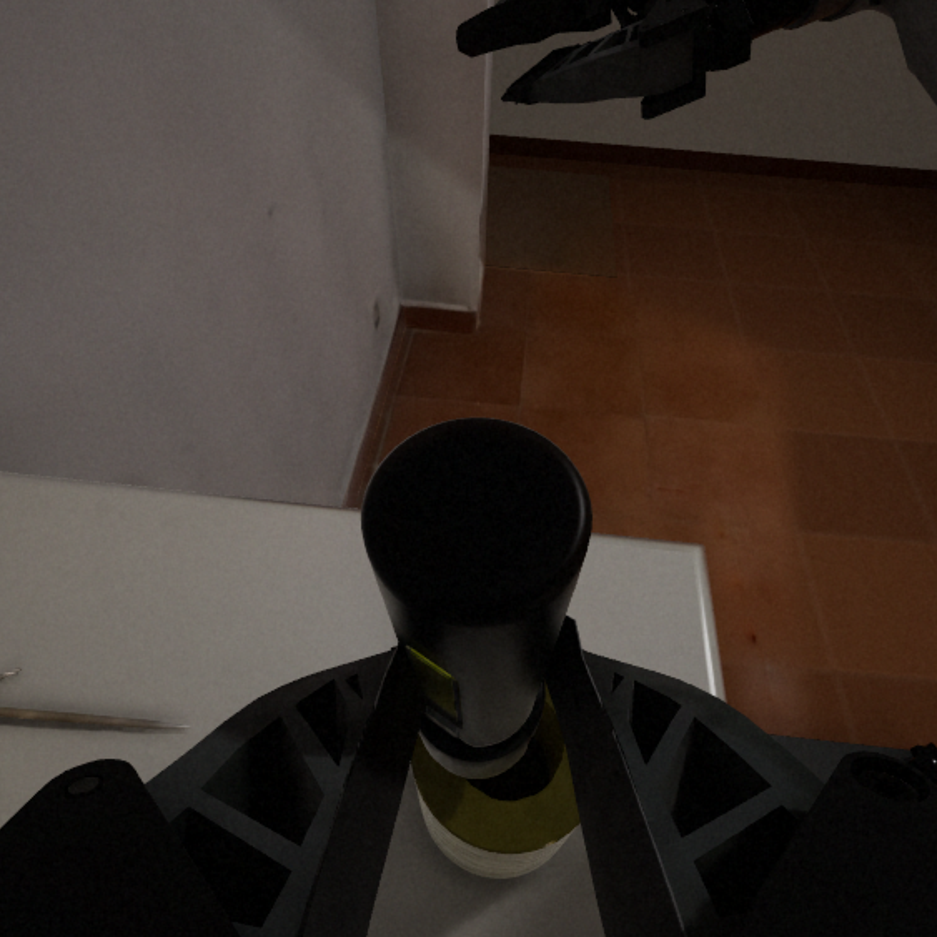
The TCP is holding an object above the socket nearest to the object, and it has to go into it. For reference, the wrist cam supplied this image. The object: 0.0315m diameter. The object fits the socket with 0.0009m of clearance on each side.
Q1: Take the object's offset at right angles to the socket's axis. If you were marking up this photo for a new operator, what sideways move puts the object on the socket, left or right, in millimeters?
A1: Right, 9.7 mm
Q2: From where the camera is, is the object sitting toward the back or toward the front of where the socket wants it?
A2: front
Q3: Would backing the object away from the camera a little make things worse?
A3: No
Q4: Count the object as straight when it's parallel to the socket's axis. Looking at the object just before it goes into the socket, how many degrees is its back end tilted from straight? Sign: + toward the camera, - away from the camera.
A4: +7°
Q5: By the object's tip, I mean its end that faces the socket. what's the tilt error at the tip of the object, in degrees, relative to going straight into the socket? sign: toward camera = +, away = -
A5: -7°
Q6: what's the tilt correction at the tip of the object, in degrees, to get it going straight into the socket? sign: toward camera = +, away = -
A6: +7°
